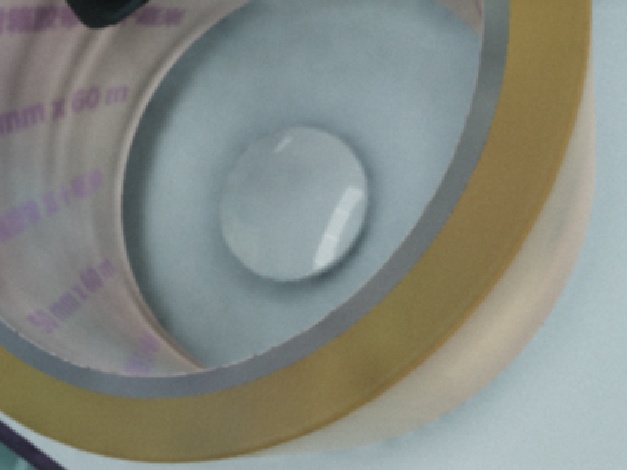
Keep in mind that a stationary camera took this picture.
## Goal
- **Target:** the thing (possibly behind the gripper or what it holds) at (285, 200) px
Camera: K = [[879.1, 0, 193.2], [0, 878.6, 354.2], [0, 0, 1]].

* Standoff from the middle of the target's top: 2.7 mm
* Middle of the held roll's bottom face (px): (304, 184)
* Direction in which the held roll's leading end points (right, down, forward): [0.42, 0.08, 0.90]
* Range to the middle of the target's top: 16.4 cm
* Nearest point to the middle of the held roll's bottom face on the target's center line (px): (280, 196)
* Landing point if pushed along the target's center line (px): (308, 187)
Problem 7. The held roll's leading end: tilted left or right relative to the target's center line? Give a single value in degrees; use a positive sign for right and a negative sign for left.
-1
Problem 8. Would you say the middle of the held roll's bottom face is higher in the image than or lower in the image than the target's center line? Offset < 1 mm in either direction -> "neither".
Higher
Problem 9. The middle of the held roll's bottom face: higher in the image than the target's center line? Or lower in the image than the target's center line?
Higher
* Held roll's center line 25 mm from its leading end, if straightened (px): (251, 144)
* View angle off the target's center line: 24°
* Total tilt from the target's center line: 1°
